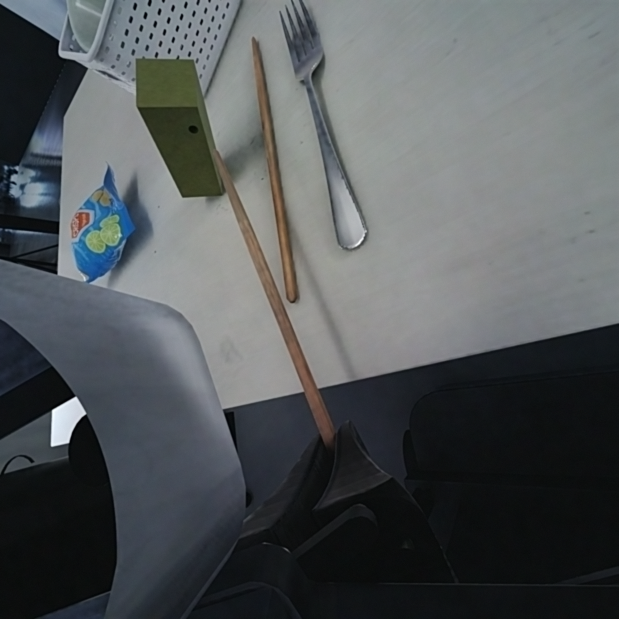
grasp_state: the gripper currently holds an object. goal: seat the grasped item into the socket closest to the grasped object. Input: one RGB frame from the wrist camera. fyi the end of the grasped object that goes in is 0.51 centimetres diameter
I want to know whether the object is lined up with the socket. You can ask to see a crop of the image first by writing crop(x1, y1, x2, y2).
crop(150, 90, 250, 190)
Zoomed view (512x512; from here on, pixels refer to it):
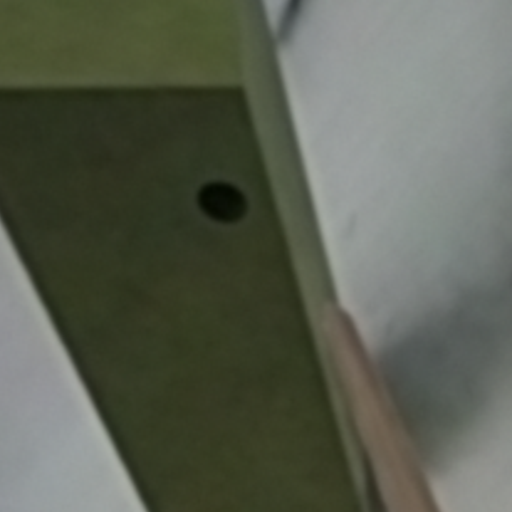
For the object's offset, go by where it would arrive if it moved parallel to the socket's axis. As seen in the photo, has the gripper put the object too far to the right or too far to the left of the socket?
It has put it too far to the right.
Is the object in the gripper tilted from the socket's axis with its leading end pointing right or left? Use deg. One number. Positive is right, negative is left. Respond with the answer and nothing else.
-12
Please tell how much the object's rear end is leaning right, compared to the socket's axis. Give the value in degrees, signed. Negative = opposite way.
12
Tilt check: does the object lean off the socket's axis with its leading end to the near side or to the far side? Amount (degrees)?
9 deg to the far side
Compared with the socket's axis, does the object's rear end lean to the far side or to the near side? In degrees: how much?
9 deg to the near side
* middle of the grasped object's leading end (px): [331, 305]
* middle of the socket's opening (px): [223, 202]
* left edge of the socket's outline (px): [197, 199]
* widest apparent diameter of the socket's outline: 52 px
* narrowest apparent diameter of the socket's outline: 38 px
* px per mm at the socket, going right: 8.4
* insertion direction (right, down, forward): [-0.15, -0.96, 0.23]
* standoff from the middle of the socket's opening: 17.5 mm
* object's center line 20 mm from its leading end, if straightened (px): [343, 438]
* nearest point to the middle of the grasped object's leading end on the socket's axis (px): [230, 314]
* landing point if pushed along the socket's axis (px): [321, 194]
